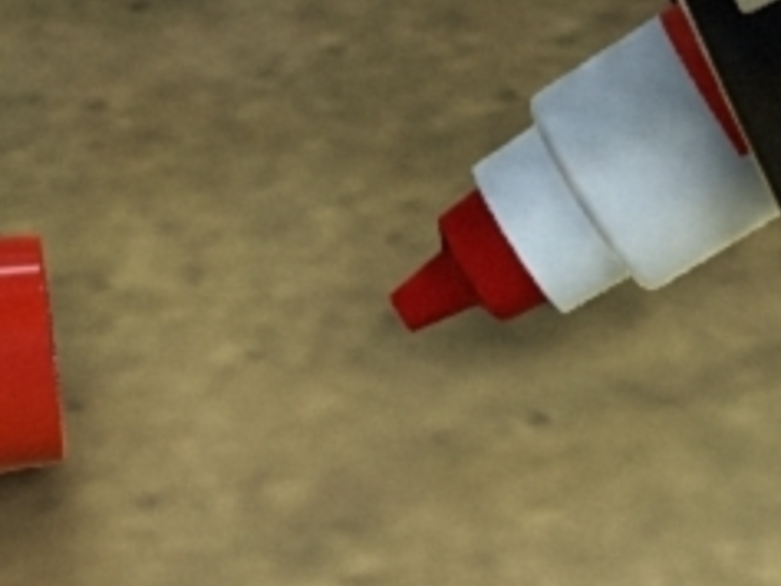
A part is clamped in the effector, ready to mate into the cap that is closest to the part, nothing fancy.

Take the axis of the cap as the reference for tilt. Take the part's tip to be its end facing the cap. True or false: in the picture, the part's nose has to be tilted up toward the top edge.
True
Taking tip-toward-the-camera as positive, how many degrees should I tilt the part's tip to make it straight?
11.8 degrees
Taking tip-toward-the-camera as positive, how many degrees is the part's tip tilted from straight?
-11.8 degrees
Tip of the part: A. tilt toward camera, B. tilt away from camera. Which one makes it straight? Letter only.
A
